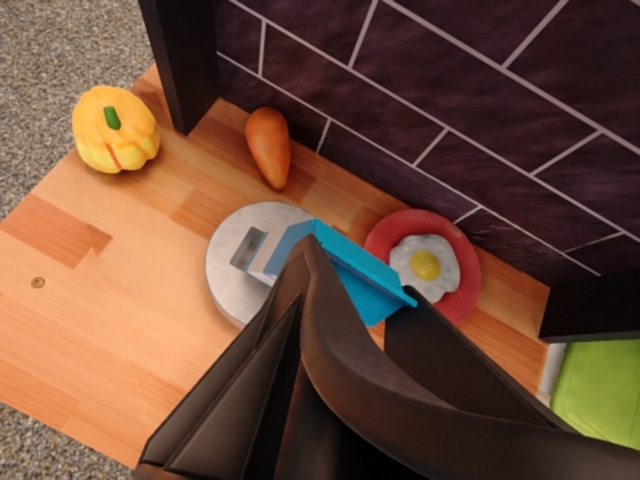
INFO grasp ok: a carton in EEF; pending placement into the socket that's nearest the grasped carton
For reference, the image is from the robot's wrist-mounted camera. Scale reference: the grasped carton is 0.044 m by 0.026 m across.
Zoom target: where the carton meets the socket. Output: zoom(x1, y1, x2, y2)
zoom(150, 130, 410, 390)
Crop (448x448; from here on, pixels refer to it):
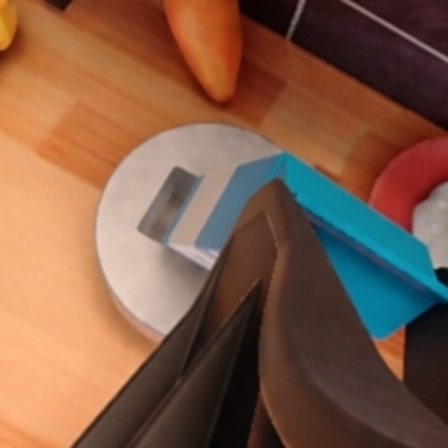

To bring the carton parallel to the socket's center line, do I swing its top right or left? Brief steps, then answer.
Bottom at [235, 240]
50 mm back along its center line: [295, 245]
If it were straight, that would be at [259, 197]
The difference has a component of 37.4 px right
At about 3.77 px/mm, that's 37.4 / 3.77 = 9.9 mm
Its top leans asin(9.9 / 50) = 11° that way, so its bottom points left
Final answer: Left

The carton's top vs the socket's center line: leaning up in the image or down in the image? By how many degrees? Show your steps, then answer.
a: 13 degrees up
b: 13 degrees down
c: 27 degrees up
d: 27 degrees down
Bottom at [235, 240]
50 mm back along its center line: [295, 245]
If it were straight, that would be at [259, 197]
The difference has a component of 43.2 px down in the image
At about 3.71 px/mm, that's 43.2 / 3.71 = 11.6 mm
Its top leans asin(11.6 / 50) = 13° that way, so its bottom points up in the image
Final answer: b

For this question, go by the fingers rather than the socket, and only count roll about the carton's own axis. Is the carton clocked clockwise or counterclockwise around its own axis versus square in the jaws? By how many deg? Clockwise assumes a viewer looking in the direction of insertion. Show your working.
Across its bottom, its midline runs from [217, 275] to [254, 207]
Square in the fingers, that would run from [220, 276] to [251, 205]
So it's rolled about 5° clockwise
Final answer: 5 degrees clockwise

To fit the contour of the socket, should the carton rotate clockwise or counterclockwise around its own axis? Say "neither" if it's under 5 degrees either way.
neither

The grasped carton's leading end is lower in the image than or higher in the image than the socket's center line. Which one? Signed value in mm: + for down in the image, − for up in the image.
6.3

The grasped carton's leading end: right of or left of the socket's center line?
Right

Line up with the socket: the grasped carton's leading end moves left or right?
Left
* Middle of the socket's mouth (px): [213, 227]
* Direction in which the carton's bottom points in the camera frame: [-0.39, 0.05, 0.92]
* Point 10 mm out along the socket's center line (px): [216, 220]
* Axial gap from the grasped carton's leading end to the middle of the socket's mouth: 8.5 mm
